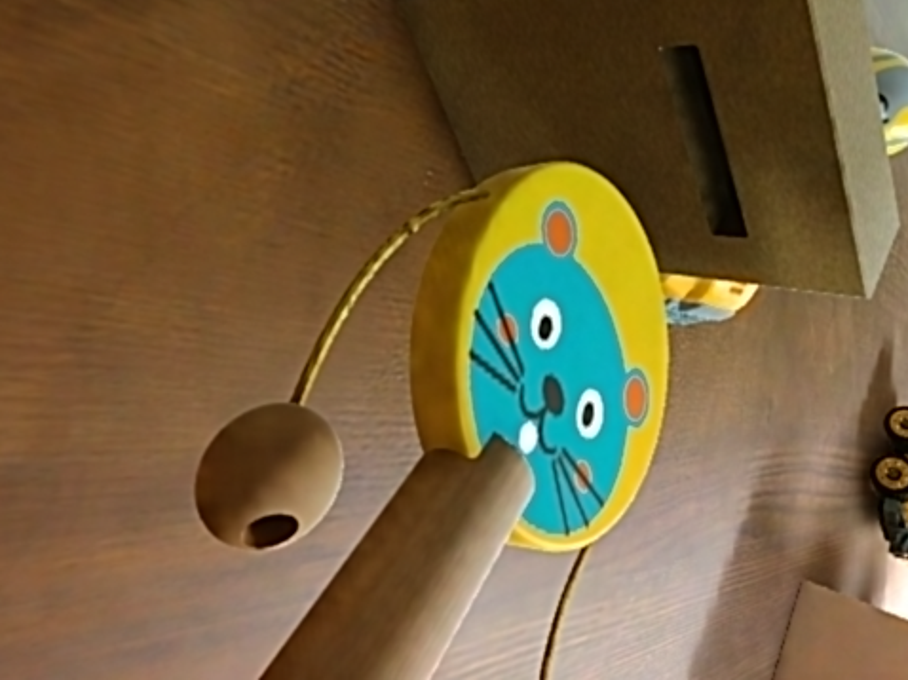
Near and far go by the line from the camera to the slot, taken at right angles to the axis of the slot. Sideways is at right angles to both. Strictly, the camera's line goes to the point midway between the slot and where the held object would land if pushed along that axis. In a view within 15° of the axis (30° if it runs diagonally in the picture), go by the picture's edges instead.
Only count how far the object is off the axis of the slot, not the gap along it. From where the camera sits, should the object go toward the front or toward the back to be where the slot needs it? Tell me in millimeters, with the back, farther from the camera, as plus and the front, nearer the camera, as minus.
-3.3 mm

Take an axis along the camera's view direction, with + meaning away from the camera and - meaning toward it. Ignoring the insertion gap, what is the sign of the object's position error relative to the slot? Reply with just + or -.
+

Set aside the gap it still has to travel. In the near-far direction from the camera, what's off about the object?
It's too far from the camera.

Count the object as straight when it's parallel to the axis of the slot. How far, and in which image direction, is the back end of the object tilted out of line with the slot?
5.3° to the right

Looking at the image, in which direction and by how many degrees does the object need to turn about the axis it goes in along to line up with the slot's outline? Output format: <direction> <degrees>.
clockwise 5.0

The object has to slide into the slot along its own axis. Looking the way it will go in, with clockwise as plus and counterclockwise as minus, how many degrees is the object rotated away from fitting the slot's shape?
-5.0°

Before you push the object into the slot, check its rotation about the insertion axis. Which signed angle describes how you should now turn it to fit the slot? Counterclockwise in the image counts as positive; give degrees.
-5.0°

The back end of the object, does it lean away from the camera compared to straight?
No

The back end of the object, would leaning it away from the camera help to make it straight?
Yes

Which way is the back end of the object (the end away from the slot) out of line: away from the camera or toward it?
Toward it
